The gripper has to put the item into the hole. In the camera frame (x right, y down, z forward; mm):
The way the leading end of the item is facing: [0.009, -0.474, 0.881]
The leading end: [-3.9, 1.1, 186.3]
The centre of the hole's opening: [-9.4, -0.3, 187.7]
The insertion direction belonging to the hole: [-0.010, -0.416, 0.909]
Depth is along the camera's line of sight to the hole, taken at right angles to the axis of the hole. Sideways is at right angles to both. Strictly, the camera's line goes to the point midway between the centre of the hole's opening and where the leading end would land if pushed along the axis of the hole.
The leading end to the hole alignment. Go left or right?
Left
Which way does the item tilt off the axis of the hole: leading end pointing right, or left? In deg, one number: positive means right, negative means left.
0.9
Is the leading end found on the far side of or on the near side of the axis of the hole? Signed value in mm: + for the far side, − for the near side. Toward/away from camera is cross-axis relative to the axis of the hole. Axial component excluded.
0
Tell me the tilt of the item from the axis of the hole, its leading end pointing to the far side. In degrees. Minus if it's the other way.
-3.8
